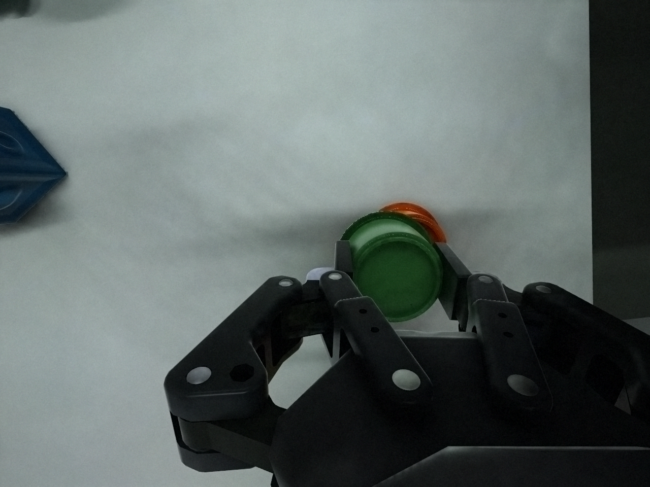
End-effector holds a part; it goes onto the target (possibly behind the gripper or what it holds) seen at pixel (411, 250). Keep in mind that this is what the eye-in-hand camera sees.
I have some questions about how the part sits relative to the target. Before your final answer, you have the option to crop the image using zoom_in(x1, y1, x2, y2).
zoom_in(270, 140, 510, 380)
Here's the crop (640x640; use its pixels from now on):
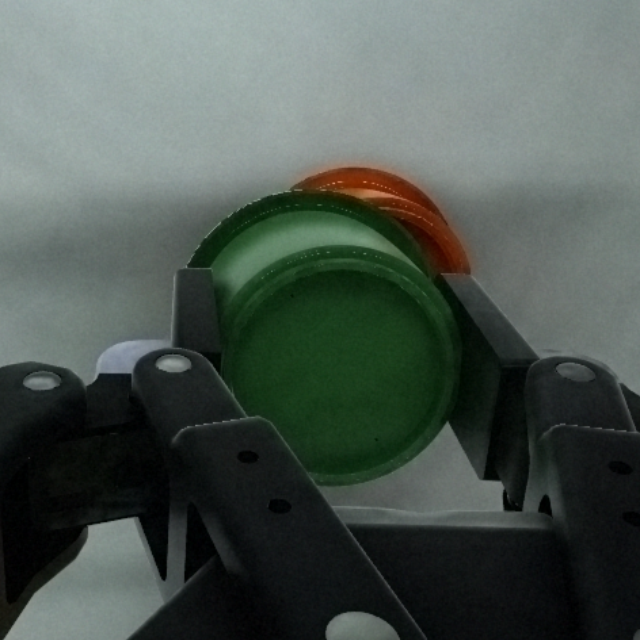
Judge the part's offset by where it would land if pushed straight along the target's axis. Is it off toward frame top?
No
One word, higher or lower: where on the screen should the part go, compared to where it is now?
higher
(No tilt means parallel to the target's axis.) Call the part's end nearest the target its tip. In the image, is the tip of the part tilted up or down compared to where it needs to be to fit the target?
up
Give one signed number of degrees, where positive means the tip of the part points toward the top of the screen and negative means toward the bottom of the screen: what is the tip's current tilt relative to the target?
3
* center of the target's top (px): (378, 294)
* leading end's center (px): (304, 318)
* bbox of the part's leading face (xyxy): [174, 188, 436, 441]
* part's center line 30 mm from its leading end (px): (331, 362)
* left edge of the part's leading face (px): (174, 318)
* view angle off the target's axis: 16°
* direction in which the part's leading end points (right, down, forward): [0.02, -0.21, 0.98]
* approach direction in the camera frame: [0.05, -0.16, 0.99]
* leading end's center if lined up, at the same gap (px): (381, 297)
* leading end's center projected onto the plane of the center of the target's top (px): (302, 315)
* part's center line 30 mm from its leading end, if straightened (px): (327, 354)
